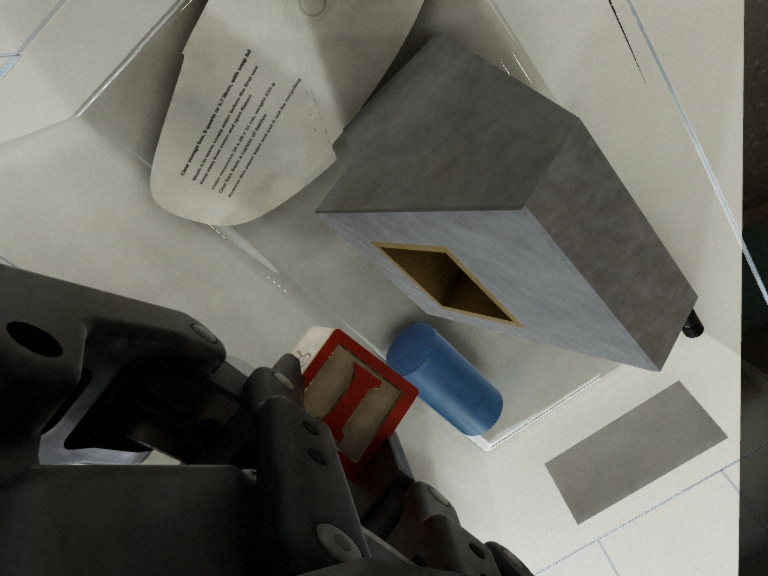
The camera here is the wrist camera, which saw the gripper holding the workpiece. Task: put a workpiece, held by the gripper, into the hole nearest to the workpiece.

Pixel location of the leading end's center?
[362, 355]

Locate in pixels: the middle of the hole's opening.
[443, 282]

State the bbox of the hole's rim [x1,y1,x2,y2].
[379, 246, 513, 321]

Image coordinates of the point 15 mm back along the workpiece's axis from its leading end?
[332, 398]

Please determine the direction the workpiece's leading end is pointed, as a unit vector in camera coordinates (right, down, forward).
[0.56, -0.79, 0.24]

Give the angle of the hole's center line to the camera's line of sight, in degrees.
73 degrees

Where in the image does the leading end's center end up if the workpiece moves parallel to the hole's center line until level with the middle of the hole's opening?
[416, 273]

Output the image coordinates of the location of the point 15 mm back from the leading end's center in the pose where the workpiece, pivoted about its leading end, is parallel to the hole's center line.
[333, 399]

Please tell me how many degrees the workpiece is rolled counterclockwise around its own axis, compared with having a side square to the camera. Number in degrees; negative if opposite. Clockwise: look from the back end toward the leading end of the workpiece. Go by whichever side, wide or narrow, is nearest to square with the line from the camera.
-17

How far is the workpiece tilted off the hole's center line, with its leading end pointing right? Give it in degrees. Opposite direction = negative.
1

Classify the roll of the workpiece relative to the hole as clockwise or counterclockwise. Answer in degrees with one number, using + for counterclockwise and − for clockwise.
15

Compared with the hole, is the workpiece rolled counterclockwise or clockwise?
counterclockwise

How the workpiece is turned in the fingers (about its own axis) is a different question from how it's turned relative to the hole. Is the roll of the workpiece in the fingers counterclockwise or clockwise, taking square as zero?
clockwise

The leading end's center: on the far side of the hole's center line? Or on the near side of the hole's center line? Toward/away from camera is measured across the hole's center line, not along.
far side
